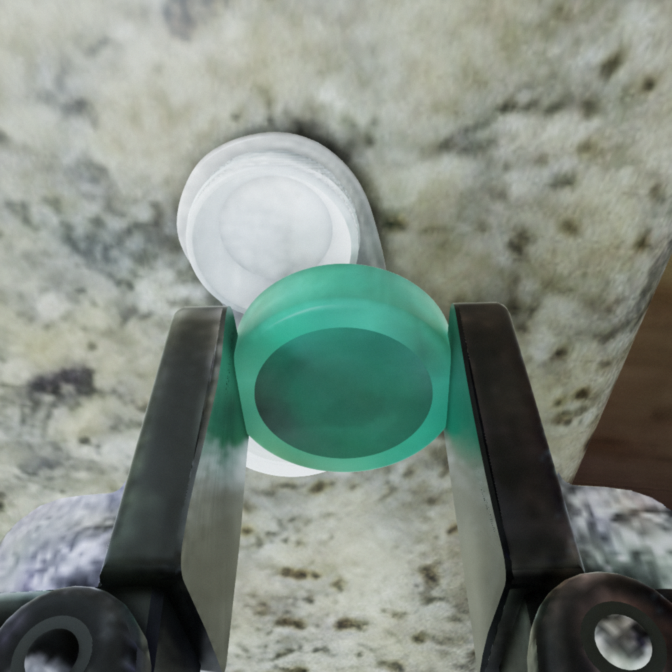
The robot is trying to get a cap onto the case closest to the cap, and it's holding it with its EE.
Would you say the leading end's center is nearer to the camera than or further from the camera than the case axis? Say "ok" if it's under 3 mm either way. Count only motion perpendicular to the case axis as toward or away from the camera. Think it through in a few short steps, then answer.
Leading end at (343, 354), case at (272, 248)
Gap along the axis ≈ 16.0 mm
Pushed straight on, it lands at (344, 295)
Its miss has a component of 39.2 px further from the camera
Scale that way ≈ 5.51 px/mm
Offset = 39.2 / 5.51 = 7.1 mm
Answer: Further
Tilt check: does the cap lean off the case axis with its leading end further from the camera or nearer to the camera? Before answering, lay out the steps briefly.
If it were straight, the cap would be seen about 36° from end-on
It's seen about 39° from end-on
Its back end leans 39 - 36 = 3° further from the camera, so its leading end points nearer to the camera
Answer: Nearer
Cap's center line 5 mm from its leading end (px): (343, 377)
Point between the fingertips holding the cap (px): (342, 351)
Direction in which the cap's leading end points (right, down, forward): [0.01, -0.61, 0.79]
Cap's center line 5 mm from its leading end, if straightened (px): (343, 376)
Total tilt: 3 deg
